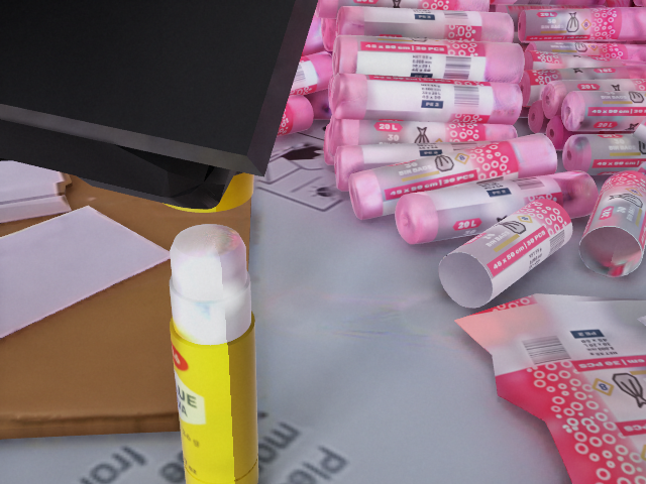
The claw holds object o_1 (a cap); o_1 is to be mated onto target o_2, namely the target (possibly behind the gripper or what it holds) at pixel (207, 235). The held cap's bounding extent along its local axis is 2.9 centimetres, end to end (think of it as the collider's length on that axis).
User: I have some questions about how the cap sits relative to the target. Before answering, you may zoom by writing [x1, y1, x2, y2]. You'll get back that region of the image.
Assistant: [120, 140, 270, 290]
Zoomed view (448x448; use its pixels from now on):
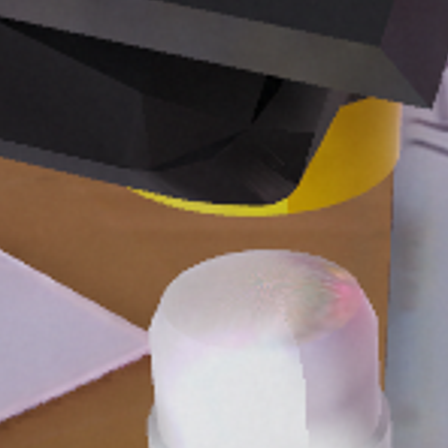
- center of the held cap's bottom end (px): [250, 143]
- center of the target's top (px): [261, 283]
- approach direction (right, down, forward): [-0.03, 0.86, 0.50]
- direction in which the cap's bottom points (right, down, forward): [-0.08, 0.85, 0.52]
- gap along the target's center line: 14.0 mm
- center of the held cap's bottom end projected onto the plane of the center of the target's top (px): [259, 283]
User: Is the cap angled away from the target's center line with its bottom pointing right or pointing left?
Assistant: left
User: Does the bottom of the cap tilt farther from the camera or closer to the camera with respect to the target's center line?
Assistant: farther
